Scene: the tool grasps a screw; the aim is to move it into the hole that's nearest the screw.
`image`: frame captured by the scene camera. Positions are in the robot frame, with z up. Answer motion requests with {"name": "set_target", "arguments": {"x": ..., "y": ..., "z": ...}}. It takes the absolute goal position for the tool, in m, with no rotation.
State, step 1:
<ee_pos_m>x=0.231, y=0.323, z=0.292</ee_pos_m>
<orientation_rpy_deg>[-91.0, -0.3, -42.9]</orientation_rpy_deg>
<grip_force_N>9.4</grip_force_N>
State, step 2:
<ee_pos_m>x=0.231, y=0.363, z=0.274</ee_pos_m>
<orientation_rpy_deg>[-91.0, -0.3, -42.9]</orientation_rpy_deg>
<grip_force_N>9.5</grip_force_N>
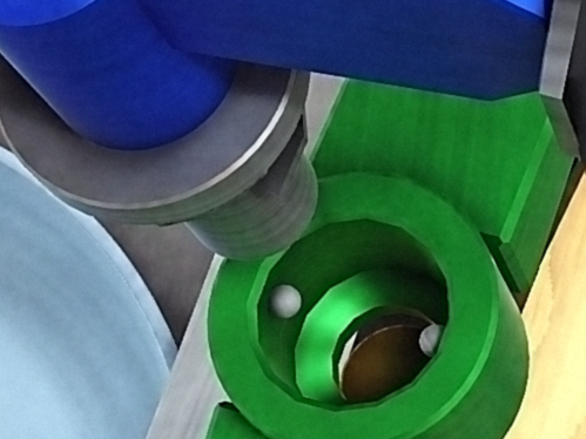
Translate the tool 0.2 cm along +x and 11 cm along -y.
{"name": "set_target", "arguments": {"x": 0.233, "y": 0.253, "z": 0.274}}
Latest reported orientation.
[-91.0, -0.3, -42.9]
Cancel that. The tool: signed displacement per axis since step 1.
x=0.000, y=0.040, z=-0.018
